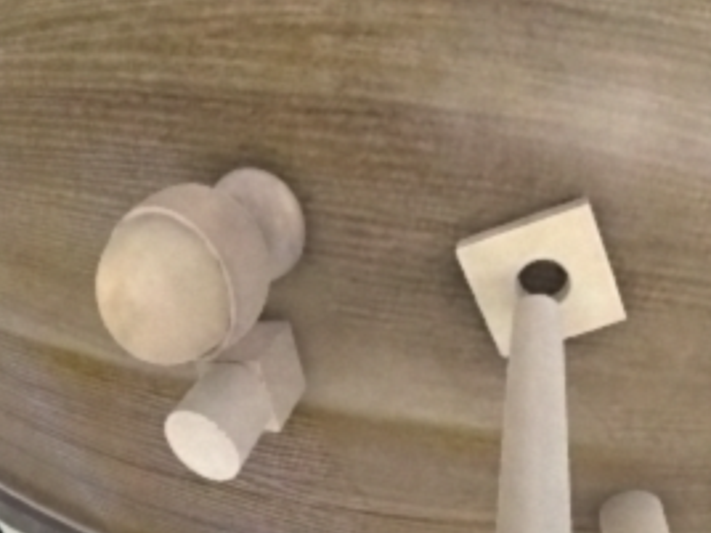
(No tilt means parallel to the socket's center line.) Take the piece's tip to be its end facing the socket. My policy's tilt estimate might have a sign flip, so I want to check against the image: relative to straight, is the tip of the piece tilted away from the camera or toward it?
The tip is tilted toward the camera.
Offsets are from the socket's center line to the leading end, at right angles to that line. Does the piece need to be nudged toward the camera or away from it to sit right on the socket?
Toward it
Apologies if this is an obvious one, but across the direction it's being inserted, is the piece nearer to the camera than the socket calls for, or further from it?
further
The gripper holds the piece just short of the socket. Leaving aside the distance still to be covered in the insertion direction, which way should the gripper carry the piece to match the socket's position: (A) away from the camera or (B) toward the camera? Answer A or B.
B
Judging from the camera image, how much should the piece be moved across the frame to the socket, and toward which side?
2.1 mm toward the right
